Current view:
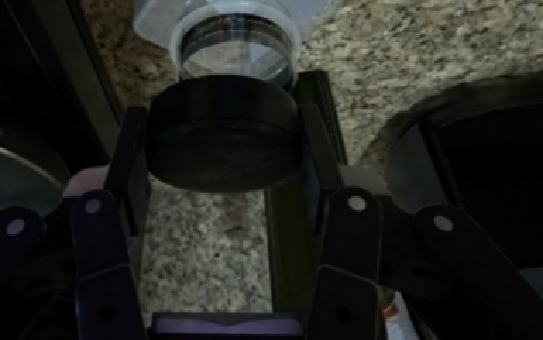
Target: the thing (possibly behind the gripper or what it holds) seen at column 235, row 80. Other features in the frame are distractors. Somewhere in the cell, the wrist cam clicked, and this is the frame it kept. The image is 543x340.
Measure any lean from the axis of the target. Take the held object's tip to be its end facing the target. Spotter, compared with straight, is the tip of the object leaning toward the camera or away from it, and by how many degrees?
Toward the camera, 3°
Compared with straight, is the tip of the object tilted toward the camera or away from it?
The tip is tilted 3° toward the camera.
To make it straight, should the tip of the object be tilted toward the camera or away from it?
The tip should be tilted 3° away from the camera.
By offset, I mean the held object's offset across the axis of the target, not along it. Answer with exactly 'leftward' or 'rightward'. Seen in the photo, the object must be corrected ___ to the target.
rightward
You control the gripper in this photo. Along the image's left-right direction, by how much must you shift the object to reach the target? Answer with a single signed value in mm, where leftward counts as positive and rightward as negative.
-5.5 mm
